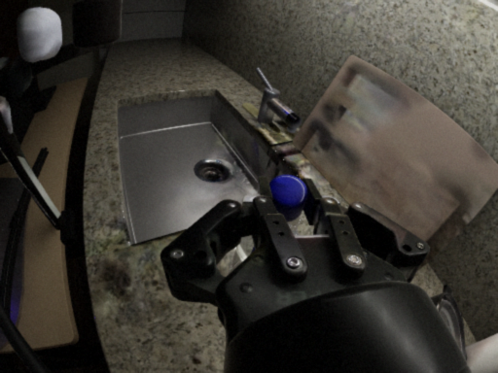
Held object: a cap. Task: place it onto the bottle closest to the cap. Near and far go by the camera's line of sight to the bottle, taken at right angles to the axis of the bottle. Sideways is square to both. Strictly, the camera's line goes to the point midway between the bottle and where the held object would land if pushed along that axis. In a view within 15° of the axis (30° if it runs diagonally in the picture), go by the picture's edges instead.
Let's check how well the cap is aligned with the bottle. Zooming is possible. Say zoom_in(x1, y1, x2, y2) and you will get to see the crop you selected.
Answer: zoom_in(230, 150, 330, 250)
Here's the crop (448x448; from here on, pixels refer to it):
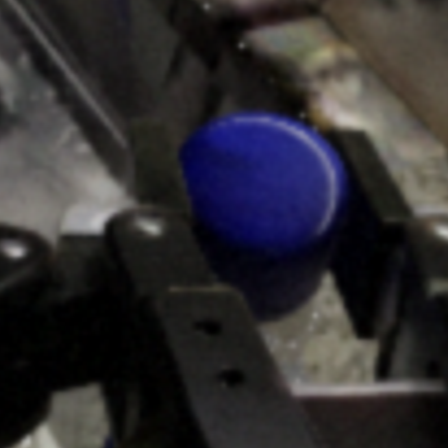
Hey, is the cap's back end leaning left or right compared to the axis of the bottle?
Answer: Left
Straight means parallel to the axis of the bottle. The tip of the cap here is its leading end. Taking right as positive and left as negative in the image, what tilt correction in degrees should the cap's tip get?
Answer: -6°
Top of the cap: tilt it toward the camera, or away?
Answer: Away
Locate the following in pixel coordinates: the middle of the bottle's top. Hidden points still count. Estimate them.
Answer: (260, 297)
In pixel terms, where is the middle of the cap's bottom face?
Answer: (244, 250)
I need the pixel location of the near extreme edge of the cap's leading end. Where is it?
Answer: (209, 317)
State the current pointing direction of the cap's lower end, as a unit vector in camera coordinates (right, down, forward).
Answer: [0.00, 0.59, 0.81]
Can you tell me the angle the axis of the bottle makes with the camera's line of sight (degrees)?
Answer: 42°
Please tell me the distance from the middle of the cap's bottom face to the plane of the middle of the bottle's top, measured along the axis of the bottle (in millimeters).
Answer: 13.1 mm
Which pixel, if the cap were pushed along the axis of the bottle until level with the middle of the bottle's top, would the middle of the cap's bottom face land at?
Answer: (222, 292)
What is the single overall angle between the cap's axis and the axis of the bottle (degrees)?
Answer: 13°
